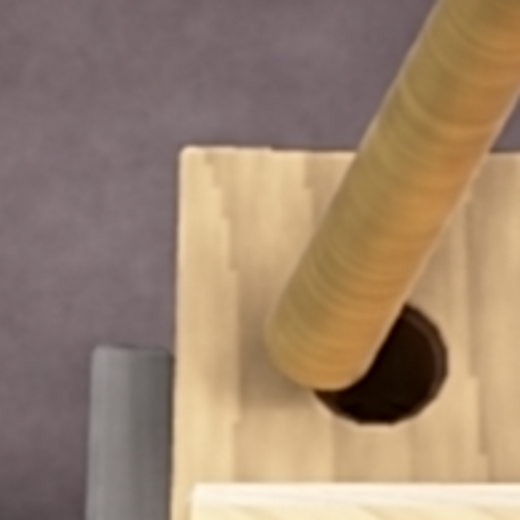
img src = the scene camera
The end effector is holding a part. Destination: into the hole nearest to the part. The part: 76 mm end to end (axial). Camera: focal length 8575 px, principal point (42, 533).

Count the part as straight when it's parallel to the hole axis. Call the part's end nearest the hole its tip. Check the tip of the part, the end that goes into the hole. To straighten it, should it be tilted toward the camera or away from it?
Away from it

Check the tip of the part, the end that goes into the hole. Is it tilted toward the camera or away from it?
Toward the camera

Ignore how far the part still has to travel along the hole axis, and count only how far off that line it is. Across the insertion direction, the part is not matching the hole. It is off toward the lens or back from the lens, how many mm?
Toward the lens, 2 mm.

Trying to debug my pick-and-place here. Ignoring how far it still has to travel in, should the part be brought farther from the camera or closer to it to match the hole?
Farther

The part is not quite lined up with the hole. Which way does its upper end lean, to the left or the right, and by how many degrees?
To the right, 18°

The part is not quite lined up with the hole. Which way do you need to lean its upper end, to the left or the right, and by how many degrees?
To the left, 18°

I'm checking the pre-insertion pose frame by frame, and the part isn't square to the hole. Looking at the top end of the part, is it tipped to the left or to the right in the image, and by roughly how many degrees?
To the right, about 18°

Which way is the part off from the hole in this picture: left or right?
left
